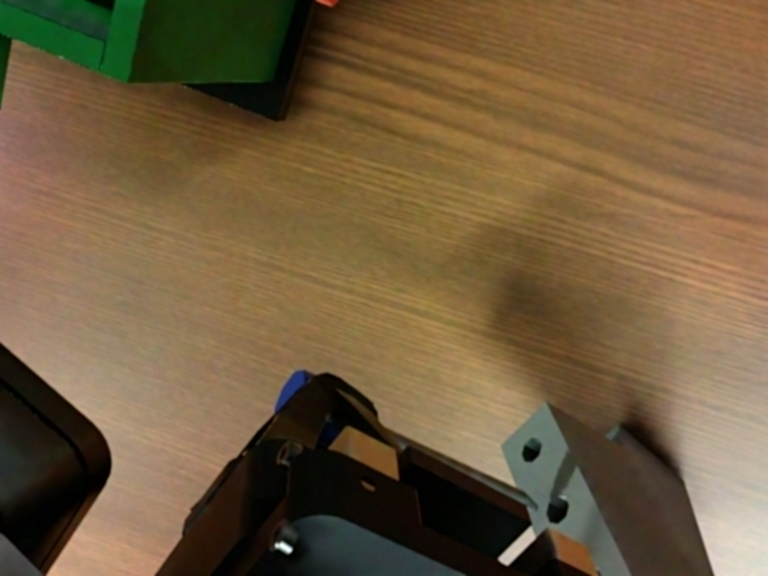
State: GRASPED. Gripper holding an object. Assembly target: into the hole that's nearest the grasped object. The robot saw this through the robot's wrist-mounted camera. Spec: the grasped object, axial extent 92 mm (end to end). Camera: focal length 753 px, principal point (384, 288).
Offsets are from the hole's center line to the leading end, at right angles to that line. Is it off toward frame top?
No

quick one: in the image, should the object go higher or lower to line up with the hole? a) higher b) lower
a

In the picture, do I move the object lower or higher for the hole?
Move it higher in the picture.

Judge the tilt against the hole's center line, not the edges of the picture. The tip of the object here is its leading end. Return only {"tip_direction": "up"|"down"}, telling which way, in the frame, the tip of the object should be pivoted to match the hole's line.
{"tip_direction": "down"}

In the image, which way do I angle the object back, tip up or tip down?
Tip down

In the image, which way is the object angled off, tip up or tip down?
Tip up

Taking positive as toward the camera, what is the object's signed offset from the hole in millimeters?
-4.1 mm

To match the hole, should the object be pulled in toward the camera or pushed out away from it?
Pulled in

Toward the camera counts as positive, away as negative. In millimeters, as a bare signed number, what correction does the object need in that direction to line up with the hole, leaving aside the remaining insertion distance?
4.1

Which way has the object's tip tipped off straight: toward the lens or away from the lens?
Toward the lens, by 3°.
